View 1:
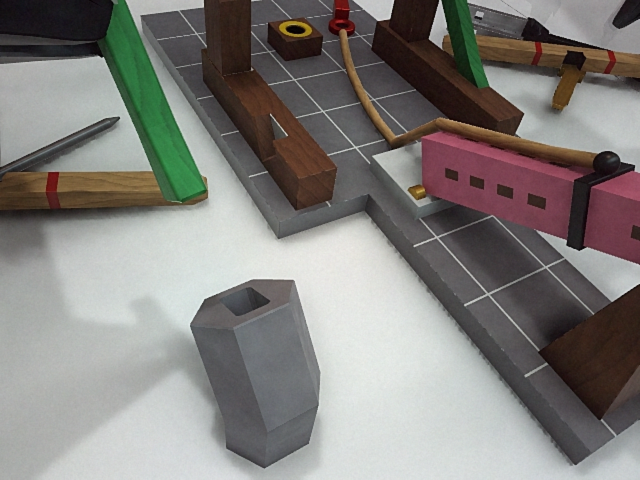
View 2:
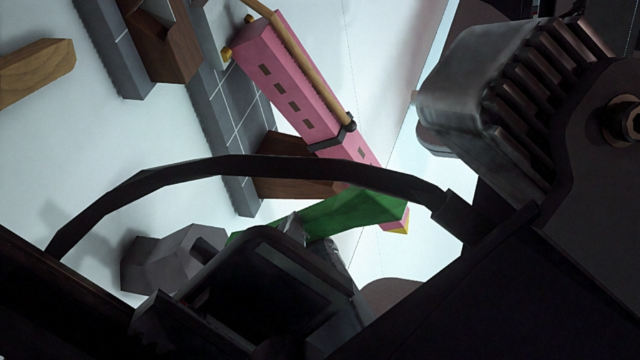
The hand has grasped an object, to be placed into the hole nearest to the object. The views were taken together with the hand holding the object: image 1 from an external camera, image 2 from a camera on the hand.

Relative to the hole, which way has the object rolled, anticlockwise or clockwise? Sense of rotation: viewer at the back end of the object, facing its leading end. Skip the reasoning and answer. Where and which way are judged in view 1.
Anticlockwise
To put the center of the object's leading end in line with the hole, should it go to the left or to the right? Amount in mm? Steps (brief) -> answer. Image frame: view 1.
Leading end at (186, 197), hole at (243, 300)
Gap along the axis ≈ 31.9 mm
Pushed straight in, it lands at (223, 308)
Its miss has a component of 21.8 px to the left
Scale that way ≈ 3.72 px/mm
Offset = 21.8 / 3.72 = 5.9 mm
Answer: 5.9 mm right
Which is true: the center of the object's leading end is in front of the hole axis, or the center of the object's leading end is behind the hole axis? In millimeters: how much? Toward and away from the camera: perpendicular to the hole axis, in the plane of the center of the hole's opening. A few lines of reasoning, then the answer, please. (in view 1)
View 1: leading end at (186, 197), hole at (243, 300)
View 2: leading end at (243, 250), hole at (208, 256)
Let g be the gap along the axis, d the offset away from view 1's camera, and s the offset to the right in view 1
s ≈ -5.8 mm
In view 1 it looks 29.4 mm out along the axis: 0.93 g + 0.36 d + 0.01 s = 29.4
In view 2 it looks 2.8 mm across the axis (down is positive): -0.92 d - 0.38 s = 2.8
Solving: g = 31.9 mm, d = -0.6 mm
Answer: 0.6 mm in front
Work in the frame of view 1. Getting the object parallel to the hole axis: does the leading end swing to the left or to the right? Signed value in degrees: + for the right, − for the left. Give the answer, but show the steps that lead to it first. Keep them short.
Leading end at (186, 197)
30 mm back along its center line: (136, 80)
If it were straight, that would be at (146, 77)
The difference has a component of 10.7 px to the left
At about 4.34 px/mm, that's 10.7 / 4.34 = 2.5 mm
Its back end leans asin(2.5 / 30) = 5° that way, so its leading end points to the right
Answer: -5
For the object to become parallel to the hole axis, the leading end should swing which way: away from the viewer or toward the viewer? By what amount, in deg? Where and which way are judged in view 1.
2° away
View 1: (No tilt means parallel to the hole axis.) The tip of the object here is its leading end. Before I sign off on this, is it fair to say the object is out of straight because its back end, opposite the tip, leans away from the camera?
Yes
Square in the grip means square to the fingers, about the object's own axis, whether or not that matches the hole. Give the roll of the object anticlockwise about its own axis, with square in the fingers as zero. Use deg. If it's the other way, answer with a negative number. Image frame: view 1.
1
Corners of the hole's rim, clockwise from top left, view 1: (217, 299), (249, 286), (272, 302), (237, 317)
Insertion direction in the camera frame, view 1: [0.24, 0.92, 0.29]
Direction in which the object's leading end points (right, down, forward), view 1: [0.33, 0.90, 0.28]
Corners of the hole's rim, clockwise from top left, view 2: (198, 234), (229, 258), (219, 277), (187, 253)
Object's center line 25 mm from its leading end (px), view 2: (276, 237)
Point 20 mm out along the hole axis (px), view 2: (234, 246)
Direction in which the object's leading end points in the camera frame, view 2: [-0.58, 0.27, 0.77]
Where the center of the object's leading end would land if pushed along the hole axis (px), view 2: (201, 266)
